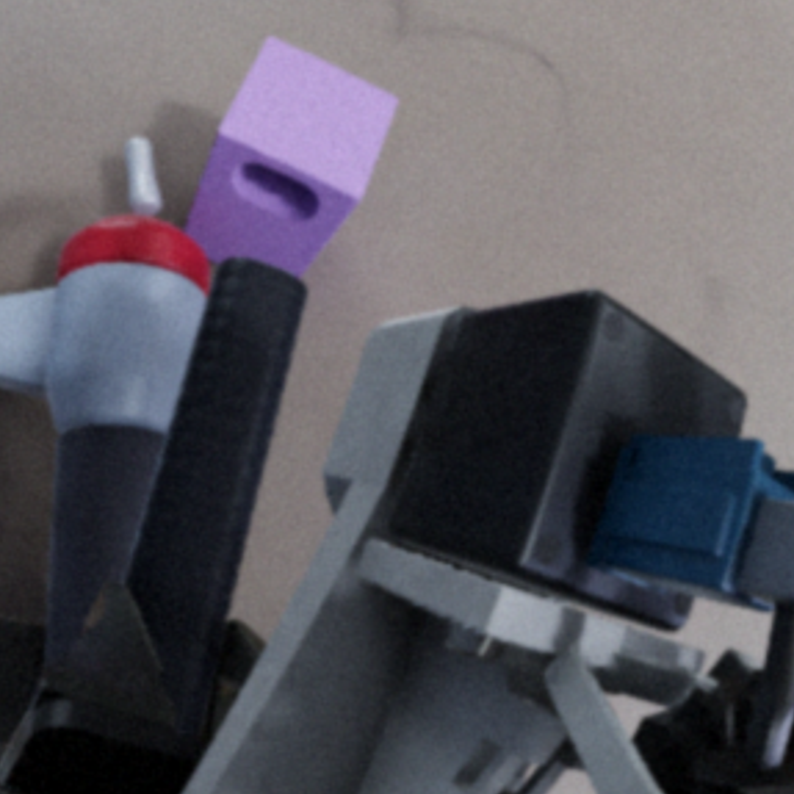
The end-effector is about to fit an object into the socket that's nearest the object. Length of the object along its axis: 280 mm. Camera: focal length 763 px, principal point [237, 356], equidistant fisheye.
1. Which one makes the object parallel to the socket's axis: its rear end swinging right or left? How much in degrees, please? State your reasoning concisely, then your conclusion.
Leading end at [261, 280]
50 mm back along its center line: [222, 424]
If it were straight, that would be at [198, 427]
The difference has a component of 20.2 px right
At about 3.57 px/mm, that's 20.2 / 3.57 = 5.7 mm
Its rear end leans asin(5.7 / 50) = 7° that way, so its leading end points left
=> left, 7°
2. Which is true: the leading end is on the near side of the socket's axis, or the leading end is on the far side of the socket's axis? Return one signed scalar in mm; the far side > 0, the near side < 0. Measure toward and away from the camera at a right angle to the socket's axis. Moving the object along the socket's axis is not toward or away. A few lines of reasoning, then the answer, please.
Leading end at [261, 280], socket at [274, 192]
Gap along the axis ≈ 36.8 mm
Pushed straight in, it lands at [301, 188]
Its miss has a component of 14.1 px to the near side
Scale that way ≈ 1.6 px/mm
Offset = 14.1 / 1.6 = 8.8 mm
=> -8.8
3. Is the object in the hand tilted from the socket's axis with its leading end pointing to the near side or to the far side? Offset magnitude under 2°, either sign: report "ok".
far side
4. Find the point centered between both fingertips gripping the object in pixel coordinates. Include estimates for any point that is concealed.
[168, 619]
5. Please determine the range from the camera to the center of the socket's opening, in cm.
26.0 cm
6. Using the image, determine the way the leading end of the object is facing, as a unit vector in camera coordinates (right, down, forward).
[0.23, -0.84, 0.49]
